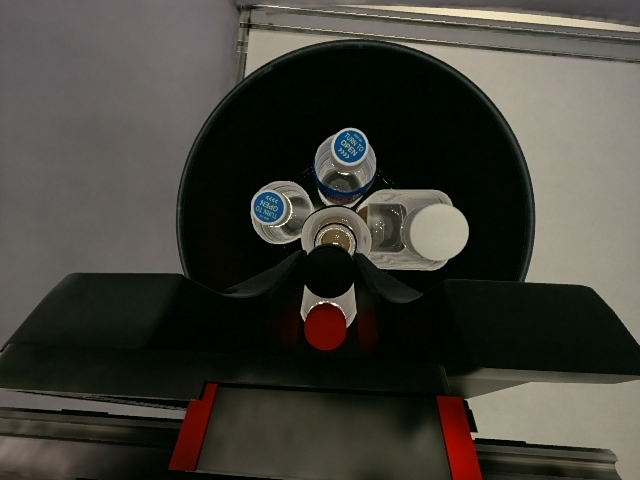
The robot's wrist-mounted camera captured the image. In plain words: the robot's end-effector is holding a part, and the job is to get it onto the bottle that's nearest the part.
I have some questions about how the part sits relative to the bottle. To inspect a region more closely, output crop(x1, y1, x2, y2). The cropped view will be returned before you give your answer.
crop(260, 200, 390, 330)
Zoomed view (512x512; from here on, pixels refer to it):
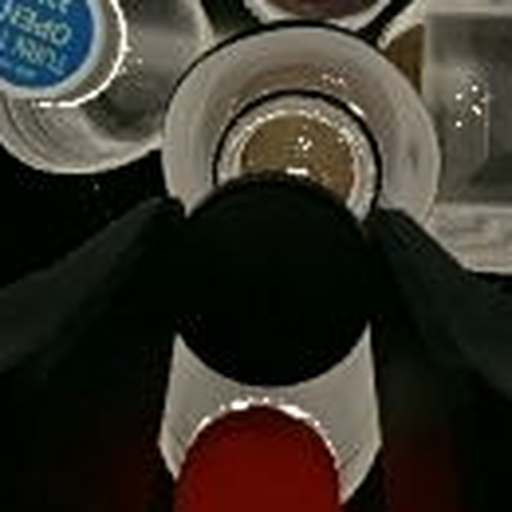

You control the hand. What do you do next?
Move the part 3 mm right and 12 mm up in the image. Then guide it straight on.
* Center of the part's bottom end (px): (271, 269)
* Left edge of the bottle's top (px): (222, 178)
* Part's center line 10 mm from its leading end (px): (269, 284)
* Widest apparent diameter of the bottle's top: 148 px
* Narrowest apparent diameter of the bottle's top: 144 px
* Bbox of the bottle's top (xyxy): [222, 105, 370, 252]
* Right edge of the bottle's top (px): (370, 179)
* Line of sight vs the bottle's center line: 5.0 degrees
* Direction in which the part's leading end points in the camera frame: [0.07, -0.09, 0.99]
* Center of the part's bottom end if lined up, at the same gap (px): (294, 189)
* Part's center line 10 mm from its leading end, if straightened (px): (269, 282)
